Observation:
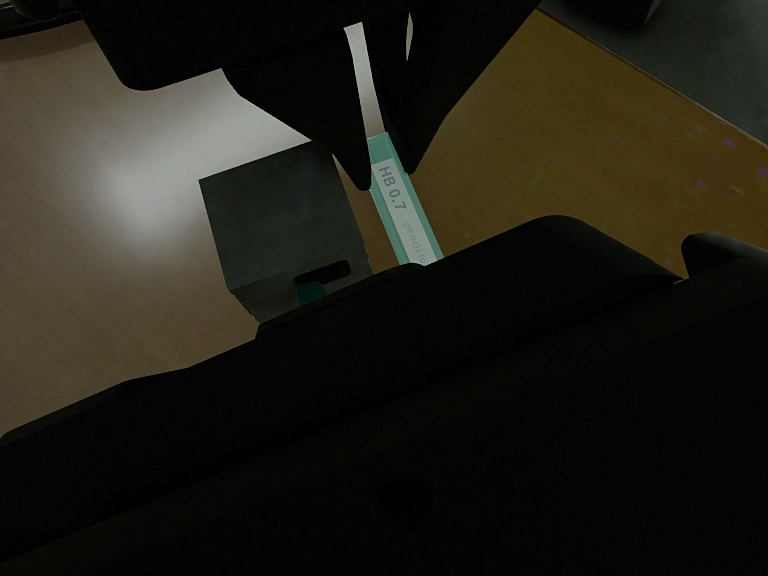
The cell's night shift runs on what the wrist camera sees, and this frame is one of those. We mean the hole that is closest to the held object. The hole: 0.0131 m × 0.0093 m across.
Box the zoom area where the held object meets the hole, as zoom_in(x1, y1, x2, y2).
zoom_in(220, 180, 390, 350)
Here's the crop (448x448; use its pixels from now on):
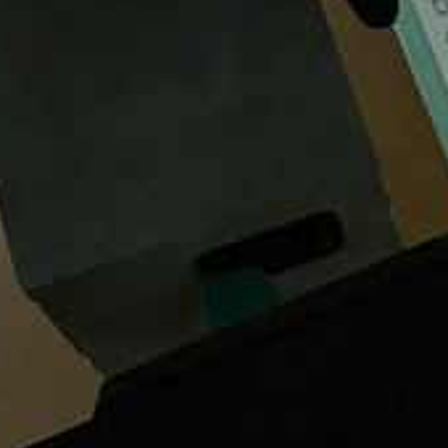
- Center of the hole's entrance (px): (269, 253)
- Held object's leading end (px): (230, 277)
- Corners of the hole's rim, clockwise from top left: (184, 259), (334, 206), (349, 248), (209, 298)
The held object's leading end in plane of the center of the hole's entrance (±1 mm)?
Yes
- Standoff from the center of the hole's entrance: 0 mm
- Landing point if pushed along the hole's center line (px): (229, 273)
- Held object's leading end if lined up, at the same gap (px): (270, 257)
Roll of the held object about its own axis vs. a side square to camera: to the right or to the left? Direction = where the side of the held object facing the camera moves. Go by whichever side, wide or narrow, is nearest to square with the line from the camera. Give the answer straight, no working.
Right
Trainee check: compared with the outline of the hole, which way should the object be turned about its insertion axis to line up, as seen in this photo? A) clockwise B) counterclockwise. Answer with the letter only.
B
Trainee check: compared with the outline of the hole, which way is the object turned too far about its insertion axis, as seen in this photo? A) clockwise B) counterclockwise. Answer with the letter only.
A
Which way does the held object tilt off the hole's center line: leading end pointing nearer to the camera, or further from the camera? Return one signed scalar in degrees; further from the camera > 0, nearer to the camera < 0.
1
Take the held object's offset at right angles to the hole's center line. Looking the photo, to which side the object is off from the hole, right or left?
Left
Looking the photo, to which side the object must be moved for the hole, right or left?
Right
